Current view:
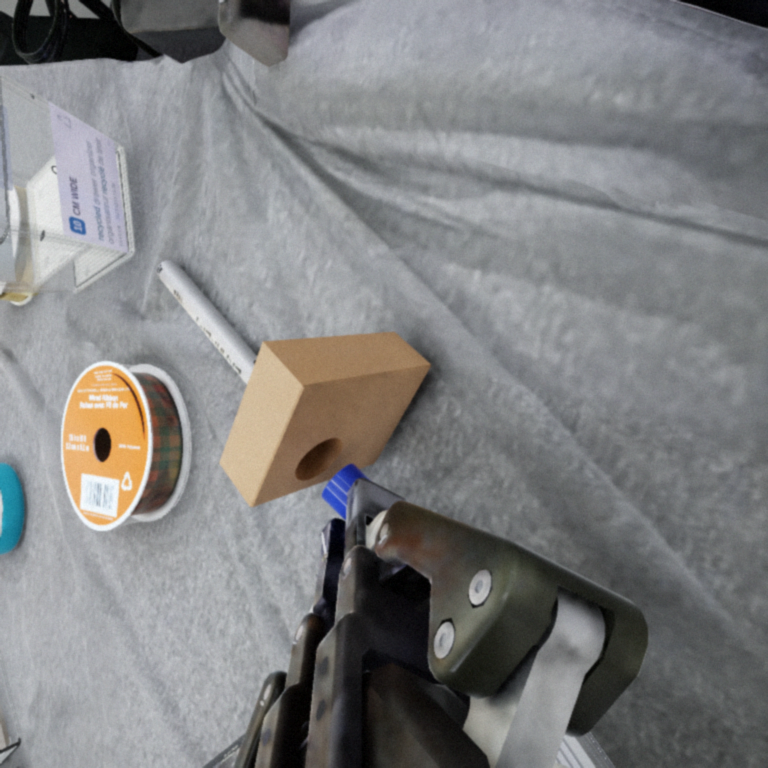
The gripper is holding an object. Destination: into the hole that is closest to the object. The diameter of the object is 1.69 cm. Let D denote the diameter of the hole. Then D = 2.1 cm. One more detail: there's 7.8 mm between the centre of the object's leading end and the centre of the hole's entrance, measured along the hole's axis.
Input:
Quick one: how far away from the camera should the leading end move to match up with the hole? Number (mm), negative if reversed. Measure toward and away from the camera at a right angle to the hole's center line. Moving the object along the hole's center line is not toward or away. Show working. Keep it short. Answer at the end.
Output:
Leading end at [337, 480], hole at [319, 459]
Gap along the axis ≈ 7.8 mm
Pushed straight in, it lands at [325, 465]
Its miss has a component of 8.5 px further from the camera
Scale that way ≈ 1.15 px/mm
Offset = 8.5 / 1.15 = 7.4 mm
Final answer: -7.4
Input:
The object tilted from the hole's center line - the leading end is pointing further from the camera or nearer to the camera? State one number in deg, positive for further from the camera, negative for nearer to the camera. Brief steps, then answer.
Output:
Leading end at [337, 480]
10 mm back along its center line: [356, 498]
If it were straight, that would be at [354, 500]
The difference has a component of 1.3 px further from the camera
At about 0.95 px/mm, that's 1.3 / 0.95 = 1.4 mm
Its back end leans asin(1.4 / 10) = 8° that way, so its leading end points nearer to the camera
Final answer: -8
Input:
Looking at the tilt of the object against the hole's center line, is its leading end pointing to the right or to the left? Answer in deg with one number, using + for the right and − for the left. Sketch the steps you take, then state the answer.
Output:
Leading end at [337, 480]
10 mm back along its center line: [356, 498]
If it were straight, that would be at [354, 500]
The difference has a component of 2.9 px to the right
At about 2.8 px/mm, that's 2.9 / 2.8 = 1.0 mm
Its back end leans asin(1.0 / 10) = 6° that way, so its leading end points to the left
Final answer: -6
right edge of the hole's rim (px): [341, 440]
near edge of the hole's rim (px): [311, 449]
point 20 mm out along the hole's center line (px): [352, 499]
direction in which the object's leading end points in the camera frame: [-0.73, -0.61, 0.30]
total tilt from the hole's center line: 10°
